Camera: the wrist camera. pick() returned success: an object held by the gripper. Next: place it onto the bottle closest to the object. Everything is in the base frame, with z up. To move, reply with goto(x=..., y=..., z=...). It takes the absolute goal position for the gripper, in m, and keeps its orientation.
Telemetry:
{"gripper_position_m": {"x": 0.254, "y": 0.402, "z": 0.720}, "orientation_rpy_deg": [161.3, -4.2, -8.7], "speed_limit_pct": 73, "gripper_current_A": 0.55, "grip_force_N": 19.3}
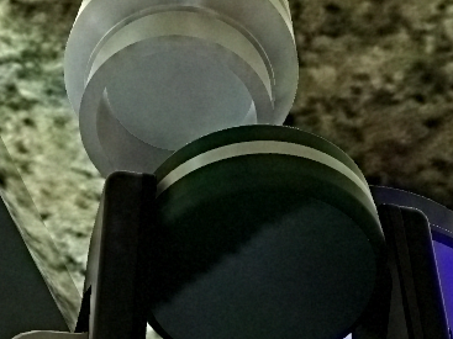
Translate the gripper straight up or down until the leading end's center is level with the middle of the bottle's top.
goto(x=0.254, y=0.402, z=0.693)
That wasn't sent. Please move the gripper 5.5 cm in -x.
goto(x=0.199, y=0.402, z=0.720)
